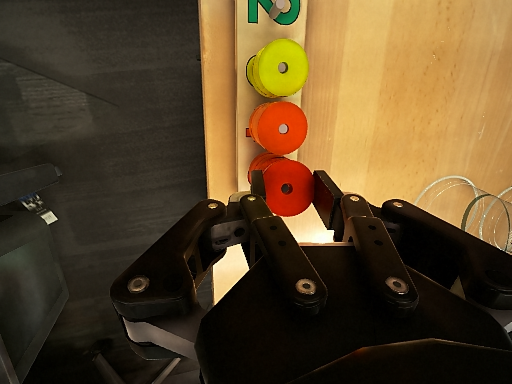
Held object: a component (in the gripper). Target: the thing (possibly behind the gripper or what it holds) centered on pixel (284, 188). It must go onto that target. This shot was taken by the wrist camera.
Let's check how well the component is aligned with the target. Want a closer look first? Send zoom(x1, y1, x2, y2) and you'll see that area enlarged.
zoom(220, 140, 320, 240)
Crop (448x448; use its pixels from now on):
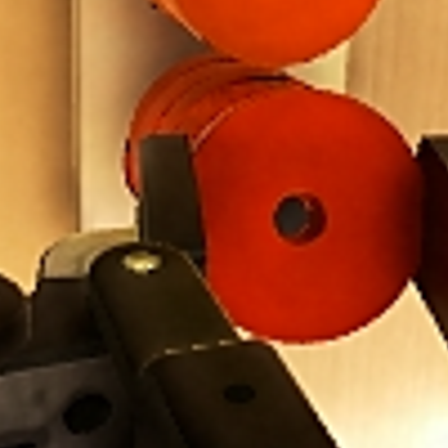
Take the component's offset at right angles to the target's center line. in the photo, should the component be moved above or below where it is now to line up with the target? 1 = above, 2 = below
2
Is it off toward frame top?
Yes
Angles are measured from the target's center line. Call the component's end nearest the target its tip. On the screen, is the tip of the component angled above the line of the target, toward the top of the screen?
No
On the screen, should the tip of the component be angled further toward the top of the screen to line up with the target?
Yes
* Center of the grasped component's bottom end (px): (291, 212)
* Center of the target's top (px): (289, 216)
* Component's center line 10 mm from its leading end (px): (303, 218)
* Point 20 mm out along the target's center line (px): (330, 257)
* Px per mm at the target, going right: 6.0
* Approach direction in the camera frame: [-0.19, -0.31, 0.93]
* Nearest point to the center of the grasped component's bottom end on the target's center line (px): (304, 232)
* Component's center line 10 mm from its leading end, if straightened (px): (312, 232)
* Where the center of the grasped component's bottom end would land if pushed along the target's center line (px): (276, 197)
